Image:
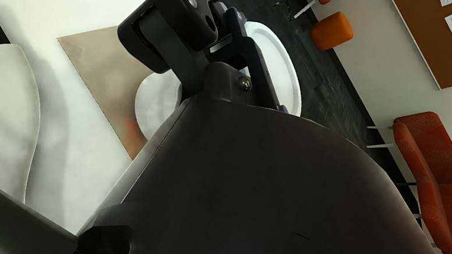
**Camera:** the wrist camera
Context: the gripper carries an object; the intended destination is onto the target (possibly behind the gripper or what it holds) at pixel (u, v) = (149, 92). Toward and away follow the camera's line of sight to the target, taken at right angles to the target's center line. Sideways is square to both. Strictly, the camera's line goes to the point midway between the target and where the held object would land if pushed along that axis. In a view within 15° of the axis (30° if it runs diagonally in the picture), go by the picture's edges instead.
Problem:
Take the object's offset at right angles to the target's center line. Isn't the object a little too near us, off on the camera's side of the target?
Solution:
No
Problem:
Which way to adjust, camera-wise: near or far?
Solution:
Near.
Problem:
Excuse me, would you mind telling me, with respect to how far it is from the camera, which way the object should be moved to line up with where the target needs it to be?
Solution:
Nearer the camera
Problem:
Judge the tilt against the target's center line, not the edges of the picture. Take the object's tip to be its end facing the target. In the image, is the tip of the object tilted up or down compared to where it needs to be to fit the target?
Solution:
up
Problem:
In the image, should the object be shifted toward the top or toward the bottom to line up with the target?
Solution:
Toward the top
